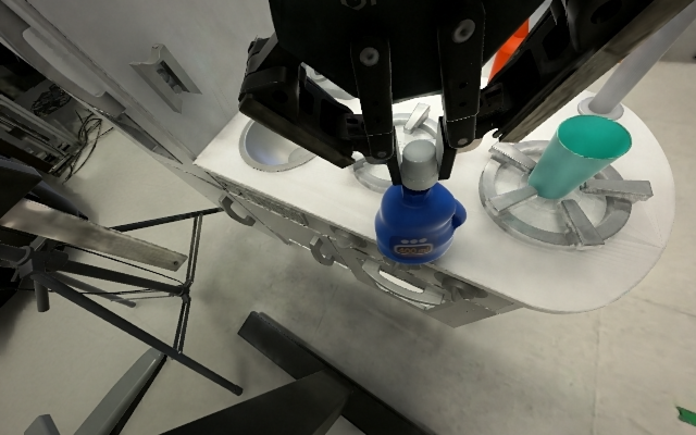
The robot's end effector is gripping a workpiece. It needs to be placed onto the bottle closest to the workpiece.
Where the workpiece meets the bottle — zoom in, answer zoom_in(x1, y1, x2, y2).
zoom_in(370, 120, 480, 230)
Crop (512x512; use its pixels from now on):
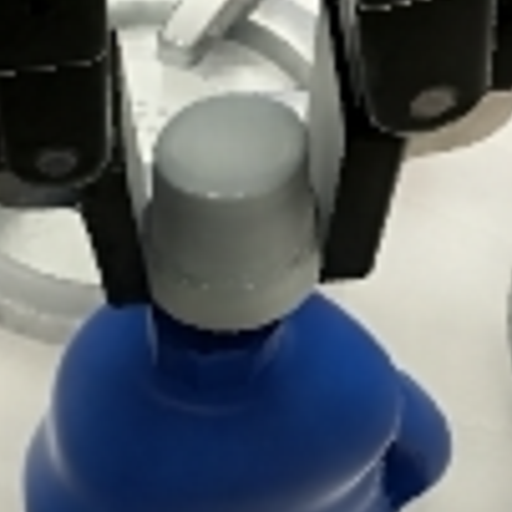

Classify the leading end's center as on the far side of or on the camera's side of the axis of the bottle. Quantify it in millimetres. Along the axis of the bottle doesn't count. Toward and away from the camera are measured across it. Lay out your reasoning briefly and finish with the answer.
Leading end at (230, 262), bottle at (214, 307)
Gap along the axis ≈ 6.5 mm
Pushed straight on, it lands at (227, 289)
Its miss has a component of 19.1 px away from the camera
Scale that way ≈ 5.57 px/mm
Offset = 19.1 / 5.57 = 3.4 mm
Answer: far side, 3.4 mm

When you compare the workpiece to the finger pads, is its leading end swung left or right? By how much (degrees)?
left, 2 degrees

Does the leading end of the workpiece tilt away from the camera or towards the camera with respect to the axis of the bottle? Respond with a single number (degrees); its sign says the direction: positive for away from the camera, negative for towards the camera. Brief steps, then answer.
If it were straight, the workpiece would be seen about 37° from end-on
It's seen about 40° from end-on
Its back end leans 40 - 37 = 3° away from the camera, so its leading end points towards the camera
Answer: -3

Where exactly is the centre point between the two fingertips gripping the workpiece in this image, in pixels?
(229, 235)

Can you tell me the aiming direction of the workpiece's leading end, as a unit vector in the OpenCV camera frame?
[0.24, 0.51, 0.83]

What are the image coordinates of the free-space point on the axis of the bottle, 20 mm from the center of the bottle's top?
(222, 221)

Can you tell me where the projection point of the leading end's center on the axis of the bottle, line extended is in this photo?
(216, 281)
